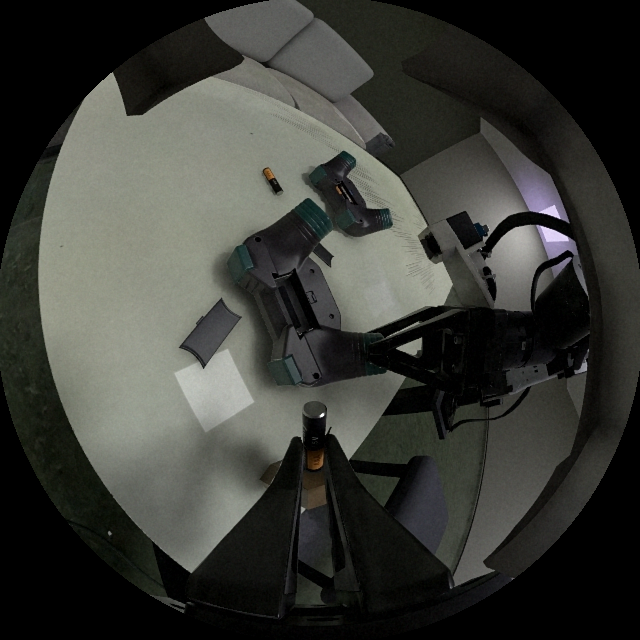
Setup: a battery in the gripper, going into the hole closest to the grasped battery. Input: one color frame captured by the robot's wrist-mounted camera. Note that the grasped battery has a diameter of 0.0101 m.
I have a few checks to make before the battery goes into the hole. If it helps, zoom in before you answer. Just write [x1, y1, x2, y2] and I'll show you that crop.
[270, 390, 370, 490]
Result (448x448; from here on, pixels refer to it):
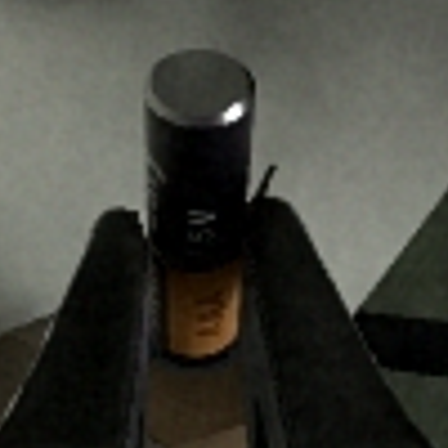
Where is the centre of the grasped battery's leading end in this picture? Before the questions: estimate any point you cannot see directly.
[194, 335]
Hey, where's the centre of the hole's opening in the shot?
[194, 330]
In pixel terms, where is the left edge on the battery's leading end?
[152, 334]
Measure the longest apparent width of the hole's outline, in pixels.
90 px
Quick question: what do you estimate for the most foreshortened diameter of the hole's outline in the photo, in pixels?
71 px
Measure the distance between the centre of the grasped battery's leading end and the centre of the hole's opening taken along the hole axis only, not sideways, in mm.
1.4 mm
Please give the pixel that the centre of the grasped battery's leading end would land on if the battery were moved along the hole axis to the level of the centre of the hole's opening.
[193, 341]
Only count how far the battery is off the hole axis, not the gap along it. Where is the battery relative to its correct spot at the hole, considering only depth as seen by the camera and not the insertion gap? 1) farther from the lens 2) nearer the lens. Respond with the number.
2
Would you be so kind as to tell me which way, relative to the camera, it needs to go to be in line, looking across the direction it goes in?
Away from the camera
